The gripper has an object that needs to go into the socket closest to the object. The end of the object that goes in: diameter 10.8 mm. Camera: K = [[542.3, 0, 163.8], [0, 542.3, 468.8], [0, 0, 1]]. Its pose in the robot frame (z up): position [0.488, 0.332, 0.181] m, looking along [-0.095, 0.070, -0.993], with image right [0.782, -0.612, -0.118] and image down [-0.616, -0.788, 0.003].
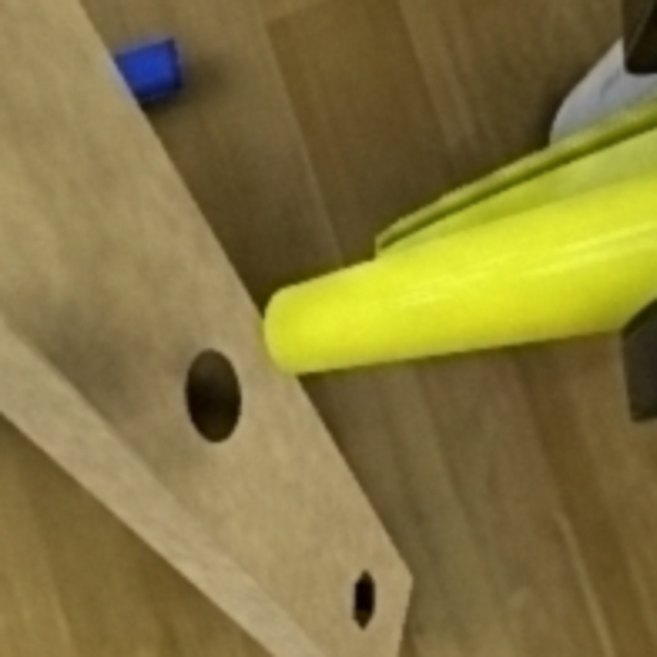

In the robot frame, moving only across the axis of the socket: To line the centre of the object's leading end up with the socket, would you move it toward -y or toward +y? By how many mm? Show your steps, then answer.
Move toward the bottom of the picture ≈ 7.0 mm, along [-0.49, -0.85, -0.17]
Move further from the camera ≈ 2.8 mm, along [0.57, -0.17, -0.80]
y: 7.0 × -0.85 + 2.8 × -0.17 = -6.4 mm
Answer: -y, 6.4 mm
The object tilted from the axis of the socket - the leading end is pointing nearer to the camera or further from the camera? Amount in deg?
further, 9 degrees
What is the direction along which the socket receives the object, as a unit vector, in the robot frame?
[-0.65, 0.50, -0.57]
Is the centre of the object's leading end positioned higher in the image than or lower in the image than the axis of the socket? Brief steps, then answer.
Leading end at (290, 332), socket at (215, 396)
Gap along the axis ≈ 15.0 mm
Pushed straight in, it lands at (197, 350)
Its miss has a component of 48.1 px toward the top of the picture
Scale that way ≈ 6.86 px/mm
Offset = 48.1 / 6.86 = 7.0 mm
Answer: higher
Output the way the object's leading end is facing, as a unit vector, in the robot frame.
[-0.56, 0.44, -0.70]
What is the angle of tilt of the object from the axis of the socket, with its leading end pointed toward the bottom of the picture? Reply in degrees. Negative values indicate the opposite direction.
1
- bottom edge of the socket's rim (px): (221, 442)
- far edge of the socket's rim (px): (240, 390)
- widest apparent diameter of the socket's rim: 94 px
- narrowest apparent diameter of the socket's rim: 55 px
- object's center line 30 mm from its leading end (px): (581, 263)
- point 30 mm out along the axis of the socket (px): (428, 370)
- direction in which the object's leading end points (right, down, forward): [-0.63, -0.01, 0.78]
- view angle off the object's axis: 53 degrees
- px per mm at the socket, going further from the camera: 3.9
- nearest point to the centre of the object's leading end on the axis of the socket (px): (306, 385)
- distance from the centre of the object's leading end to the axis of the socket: 7.6 mm
